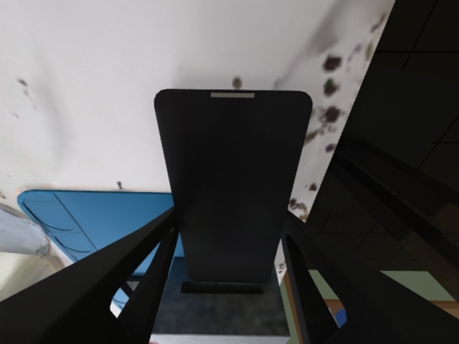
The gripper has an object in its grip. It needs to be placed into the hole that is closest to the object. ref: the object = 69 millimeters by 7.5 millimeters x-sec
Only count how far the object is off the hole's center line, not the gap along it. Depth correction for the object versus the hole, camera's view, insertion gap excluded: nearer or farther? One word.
nearer
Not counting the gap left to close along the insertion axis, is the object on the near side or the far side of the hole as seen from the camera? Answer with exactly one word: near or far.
far
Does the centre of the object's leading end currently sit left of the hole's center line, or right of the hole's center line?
right
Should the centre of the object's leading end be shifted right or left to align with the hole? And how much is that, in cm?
left, 0.59 cm
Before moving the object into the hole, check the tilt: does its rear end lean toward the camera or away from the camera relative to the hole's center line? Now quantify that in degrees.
away, 4°
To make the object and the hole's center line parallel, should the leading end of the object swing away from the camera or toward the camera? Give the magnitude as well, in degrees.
away, 4°
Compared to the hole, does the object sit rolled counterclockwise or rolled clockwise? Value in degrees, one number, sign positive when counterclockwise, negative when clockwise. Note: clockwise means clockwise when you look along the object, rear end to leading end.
-1
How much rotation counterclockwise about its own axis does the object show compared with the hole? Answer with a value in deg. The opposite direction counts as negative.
-1
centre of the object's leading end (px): (229, 278)
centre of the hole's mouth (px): (222, 287)
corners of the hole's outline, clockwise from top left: (182, 281), (262, 282), (264, 294), (179, 292)
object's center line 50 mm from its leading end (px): (229, 240)
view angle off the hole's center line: 21°
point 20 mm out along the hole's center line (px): (221, 276)
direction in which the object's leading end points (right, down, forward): [-0.01, 0.87, 0.49]
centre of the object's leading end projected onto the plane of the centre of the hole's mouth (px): (229, 278)
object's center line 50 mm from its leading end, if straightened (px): (229, 245)
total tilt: 4°
